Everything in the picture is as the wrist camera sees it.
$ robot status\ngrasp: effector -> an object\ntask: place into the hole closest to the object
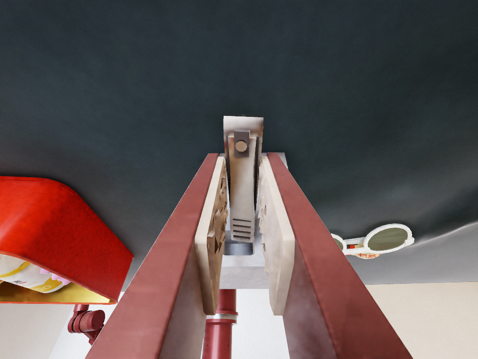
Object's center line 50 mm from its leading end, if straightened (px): (242,151)
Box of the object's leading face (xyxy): [231, 230, 254, 244]
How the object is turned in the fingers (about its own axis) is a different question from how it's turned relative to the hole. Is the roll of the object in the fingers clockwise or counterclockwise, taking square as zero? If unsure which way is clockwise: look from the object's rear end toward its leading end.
Clockwise
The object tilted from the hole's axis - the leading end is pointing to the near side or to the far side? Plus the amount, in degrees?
Near side, 12°
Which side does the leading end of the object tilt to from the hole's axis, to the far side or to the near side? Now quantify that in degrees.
Near side, 12°
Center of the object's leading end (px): (243,237)
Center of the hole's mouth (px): (237,242)
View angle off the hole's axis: 24°
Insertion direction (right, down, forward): [0.02, 0.66, 0.75]
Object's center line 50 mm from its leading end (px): (243,131)
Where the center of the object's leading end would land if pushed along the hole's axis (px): (243,241)
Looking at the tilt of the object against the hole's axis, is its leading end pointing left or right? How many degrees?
Left, 1°
